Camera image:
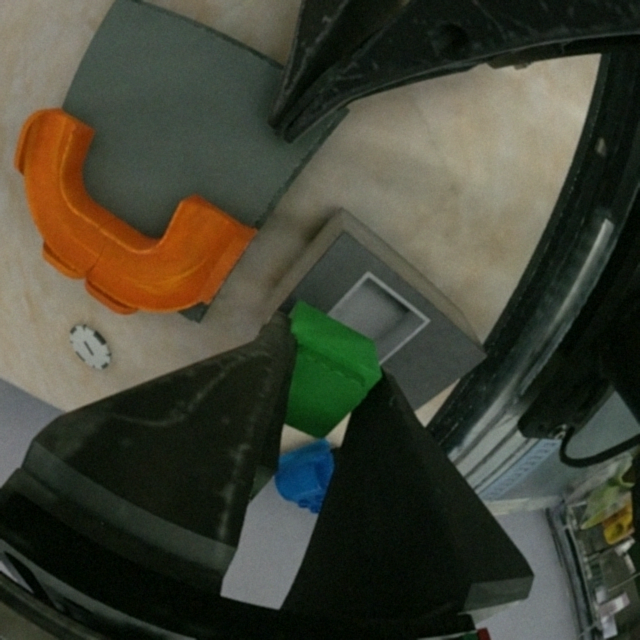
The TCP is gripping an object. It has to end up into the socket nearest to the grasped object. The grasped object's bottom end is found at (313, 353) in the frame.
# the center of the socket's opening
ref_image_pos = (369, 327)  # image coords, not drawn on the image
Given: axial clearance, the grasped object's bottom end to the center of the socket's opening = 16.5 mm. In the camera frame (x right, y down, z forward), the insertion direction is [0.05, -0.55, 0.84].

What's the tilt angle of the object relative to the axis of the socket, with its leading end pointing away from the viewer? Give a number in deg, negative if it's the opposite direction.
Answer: +5
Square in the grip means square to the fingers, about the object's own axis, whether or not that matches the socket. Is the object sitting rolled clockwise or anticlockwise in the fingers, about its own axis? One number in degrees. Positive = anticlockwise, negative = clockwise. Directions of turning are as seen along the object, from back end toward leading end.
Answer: -1
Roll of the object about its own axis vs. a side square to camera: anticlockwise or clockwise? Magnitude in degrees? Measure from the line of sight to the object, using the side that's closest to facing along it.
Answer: Clockwise, 26°
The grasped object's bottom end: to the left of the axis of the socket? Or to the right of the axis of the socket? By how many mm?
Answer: Left, 21 mm
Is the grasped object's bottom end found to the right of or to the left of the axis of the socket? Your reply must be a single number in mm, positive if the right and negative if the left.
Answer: -21
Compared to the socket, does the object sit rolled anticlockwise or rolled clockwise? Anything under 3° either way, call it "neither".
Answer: Anticlockwise
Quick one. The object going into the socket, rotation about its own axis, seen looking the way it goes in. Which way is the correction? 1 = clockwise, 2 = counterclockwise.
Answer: 1
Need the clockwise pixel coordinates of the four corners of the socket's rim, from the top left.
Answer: (369, 275), (425, 321), (369, 370), (313, 333)
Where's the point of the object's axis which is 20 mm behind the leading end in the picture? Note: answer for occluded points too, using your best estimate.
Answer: (309, 391)
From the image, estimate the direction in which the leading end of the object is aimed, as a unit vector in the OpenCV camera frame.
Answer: [0.04, -0.47, 0.88]
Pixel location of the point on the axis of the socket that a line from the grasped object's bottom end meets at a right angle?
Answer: (373, 354)
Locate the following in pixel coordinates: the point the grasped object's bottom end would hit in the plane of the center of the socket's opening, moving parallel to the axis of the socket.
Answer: (316, 327)
